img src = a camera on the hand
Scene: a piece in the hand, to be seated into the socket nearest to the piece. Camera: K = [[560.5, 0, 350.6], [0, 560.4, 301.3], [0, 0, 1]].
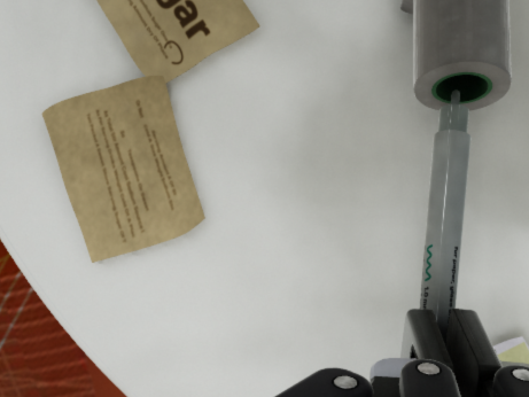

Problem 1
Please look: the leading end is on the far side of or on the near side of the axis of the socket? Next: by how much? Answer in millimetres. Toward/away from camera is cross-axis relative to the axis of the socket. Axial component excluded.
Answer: Near side, 3 mm
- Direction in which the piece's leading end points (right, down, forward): [0.10, -0.99, 0.07]
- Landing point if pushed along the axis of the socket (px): (456, 84)
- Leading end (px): (456, 90)
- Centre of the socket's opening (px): (461, 88)
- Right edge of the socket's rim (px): (488, 86)

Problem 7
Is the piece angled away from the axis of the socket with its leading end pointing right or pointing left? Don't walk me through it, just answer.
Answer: Right

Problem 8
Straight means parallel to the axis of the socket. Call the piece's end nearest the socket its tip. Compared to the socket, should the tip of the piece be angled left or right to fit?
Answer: Left.

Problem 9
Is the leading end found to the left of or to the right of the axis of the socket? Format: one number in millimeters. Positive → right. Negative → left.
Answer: -2
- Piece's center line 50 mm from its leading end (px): (442, 245)

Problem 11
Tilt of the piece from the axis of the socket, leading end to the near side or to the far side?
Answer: Near side
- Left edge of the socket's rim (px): (435, 91)

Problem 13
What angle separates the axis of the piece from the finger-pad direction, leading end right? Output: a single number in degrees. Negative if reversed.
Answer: +2.2
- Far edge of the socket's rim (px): (461, 101)
